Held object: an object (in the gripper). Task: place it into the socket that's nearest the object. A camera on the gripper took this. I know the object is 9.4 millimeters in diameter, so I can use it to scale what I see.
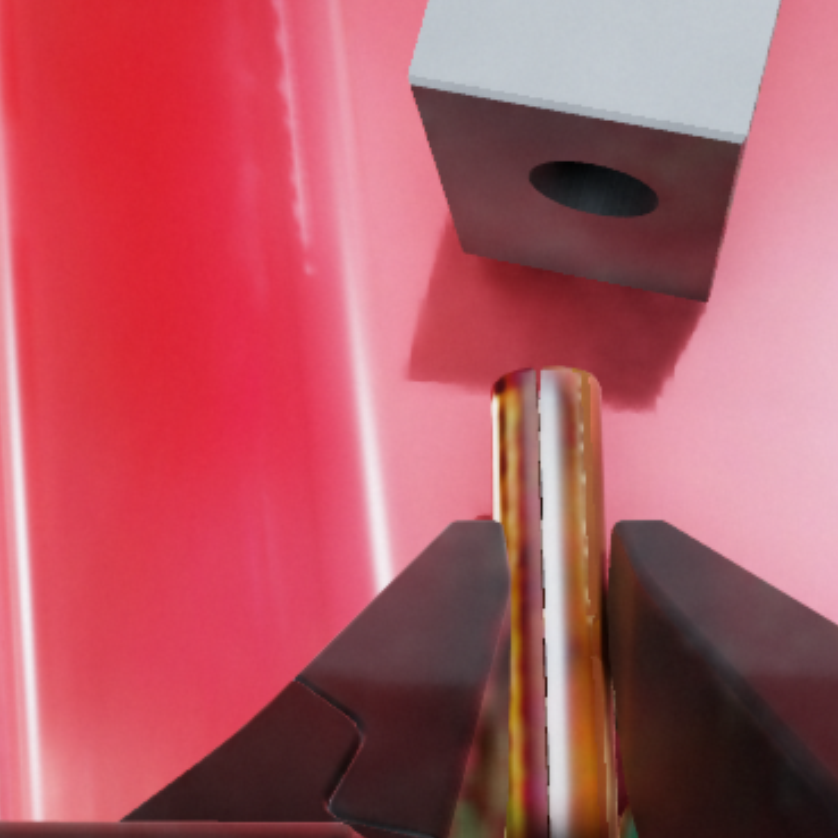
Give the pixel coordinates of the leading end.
[545, 384]
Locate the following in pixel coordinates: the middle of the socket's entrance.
[593, 190]
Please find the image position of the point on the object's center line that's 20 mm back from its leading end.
[551, 614]
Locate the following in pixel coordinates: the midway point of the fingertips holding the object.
[541, 583]
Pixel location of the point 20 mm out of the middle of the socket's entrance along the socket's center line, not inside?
[536, 411]
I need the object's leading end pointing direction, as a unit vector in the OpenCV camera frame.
[0.01, -0.95, 0.30]
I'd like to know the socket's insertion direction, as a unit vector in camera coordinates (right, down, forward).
[0.26, -0.96, 0.14]
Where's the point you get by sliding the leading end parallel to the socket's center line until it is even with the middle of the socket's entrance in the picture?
[592, 200]
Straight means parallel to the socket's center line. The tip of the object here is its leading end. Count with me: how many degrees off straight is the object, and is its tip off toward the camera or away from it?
9 degrees, away from the camera.
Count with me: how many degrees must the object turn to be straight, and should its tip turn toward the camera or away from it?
9 degrees, toward the camera.
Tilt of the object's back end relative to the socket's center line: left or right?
Right
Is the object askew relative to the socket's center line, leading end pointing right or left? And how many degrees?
15 deg left
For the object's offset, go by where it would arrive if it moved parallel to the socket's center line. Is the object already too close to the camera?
No
